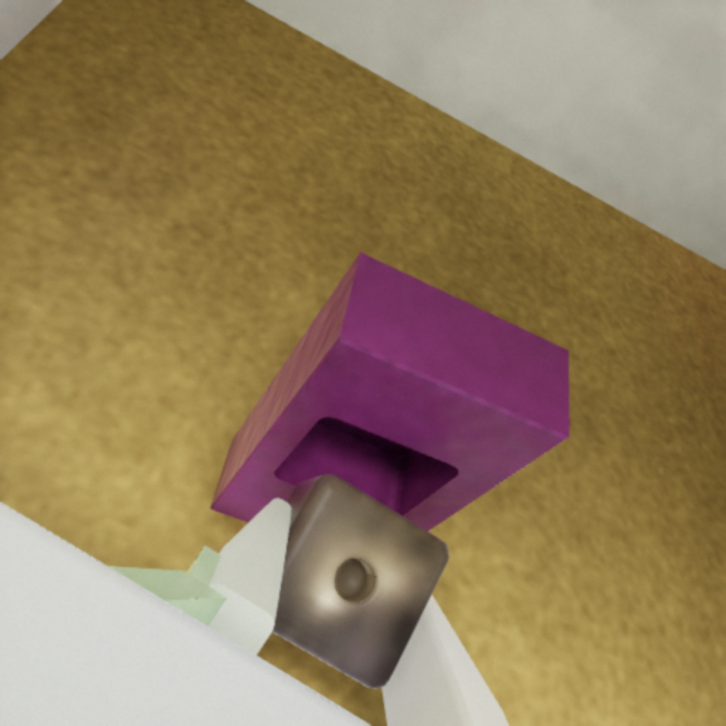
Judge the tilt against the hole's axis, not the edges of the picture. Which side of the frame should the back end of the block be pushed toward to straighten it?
Right

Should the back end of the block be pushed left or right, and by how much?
Right, 18°

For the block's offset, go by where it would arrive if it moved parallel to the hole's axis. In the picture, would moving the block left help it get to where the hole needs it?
Yes

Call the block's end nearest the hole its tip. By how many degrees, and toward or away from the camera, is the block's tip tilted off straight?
18 degrees, toward the camera.

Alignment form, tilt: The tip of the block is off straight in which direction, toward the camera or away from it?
The tip is off straight by 18° toward the camera.
